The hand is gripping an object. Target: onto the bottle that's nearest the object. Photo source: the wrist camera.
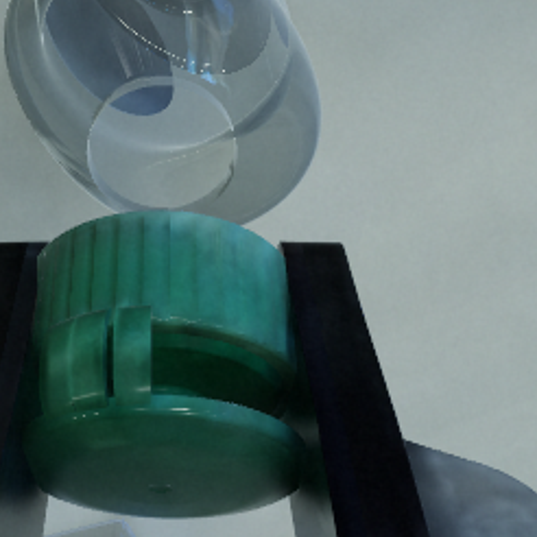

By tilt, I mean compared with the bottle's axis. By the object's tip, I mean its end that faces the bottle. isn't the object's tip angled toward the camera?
yes
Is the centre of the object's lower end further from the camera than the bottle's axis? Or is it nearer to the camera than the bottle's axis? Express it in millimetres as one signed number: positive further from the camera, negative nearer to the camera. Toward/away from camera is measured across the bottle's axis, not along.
0.1
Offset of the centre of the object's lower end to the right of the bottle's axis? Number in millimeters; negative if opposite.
0.2
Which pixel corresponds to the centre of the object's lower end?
(160, 286)
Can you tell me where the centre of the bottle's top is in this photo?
(161, 143)
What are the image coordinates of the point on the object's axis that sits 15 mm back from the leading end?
(160, 415)
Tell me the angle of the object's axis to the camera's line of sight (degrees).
59
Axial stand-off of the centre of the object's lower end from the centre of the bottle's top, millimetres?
38.8 mm
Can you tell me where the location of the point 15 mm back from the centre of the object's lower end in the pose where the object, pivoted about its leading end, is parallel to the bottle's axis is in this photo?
(158, 376)
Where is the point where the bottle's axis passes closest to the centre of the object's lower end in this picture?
(158, 285)
